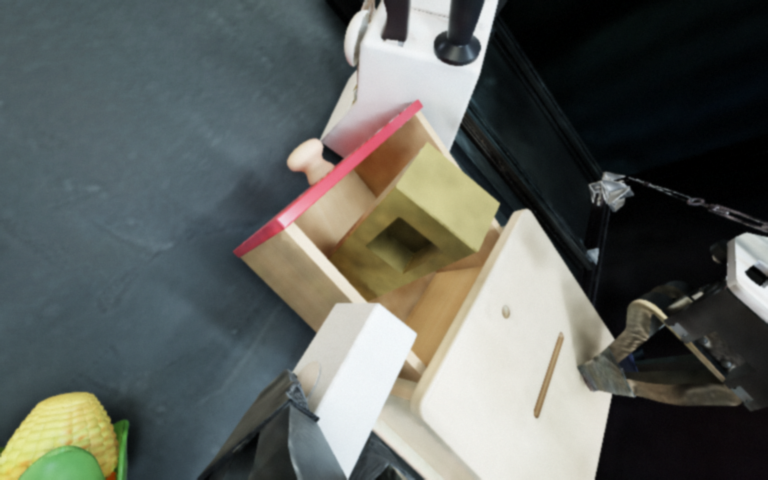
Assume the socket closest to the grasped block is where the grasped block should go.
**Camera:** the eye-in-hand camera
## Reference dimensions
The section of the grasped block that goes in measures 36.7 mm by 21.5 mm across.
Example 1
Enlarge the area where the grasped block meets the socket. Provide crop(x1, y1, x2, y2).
crop(300, 160, 560, 420)
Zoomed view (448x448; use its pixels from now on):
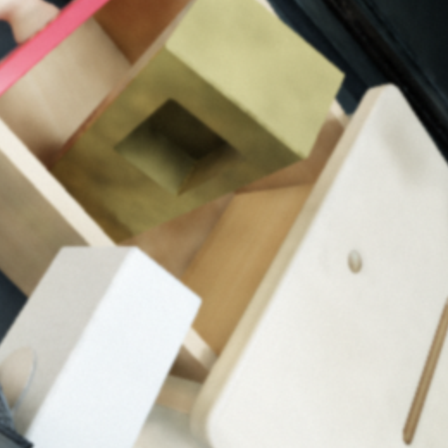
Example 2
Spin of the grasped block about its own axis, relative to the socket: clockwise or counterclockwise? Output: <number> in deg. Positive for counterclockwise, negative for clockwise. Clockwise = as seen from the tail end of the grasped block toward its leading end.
-12
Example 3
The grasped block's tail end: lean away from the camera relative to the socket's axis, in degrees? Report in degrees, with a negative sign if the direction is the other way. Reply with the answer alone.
3
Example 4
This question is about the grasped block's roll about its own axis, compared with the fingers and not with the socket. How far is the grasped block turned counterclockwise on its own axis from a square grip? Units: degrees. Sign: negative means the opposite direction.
9
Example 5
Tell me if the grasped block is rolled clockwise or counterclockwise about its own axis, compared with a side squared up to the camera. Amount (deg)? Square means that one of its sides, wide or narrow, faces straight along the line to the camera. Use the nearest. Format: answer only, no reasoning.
Clockwise, 27 deg
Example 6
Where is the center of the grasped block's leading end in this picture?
x=127, y=270
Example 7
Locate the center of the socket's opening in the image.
x=173, y=153
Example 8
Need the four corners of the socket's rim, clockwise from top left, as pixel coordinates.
x=112, y=148, x=170, y=96, x=248, y=159, x=175, y=197
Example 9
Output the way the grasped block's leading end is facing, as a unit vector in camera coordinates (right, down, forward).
[0.47, -0.76, 0.45]
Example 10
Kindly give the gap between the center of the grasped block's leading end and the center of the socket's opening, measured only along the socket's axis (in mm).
34.1 mm
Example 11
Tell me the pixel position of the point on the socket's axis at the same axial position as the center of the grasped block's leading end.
x=108, y=258
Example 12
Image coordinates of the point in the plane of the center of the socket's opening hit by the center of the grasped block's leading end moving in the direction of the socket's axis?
x=190, y=163
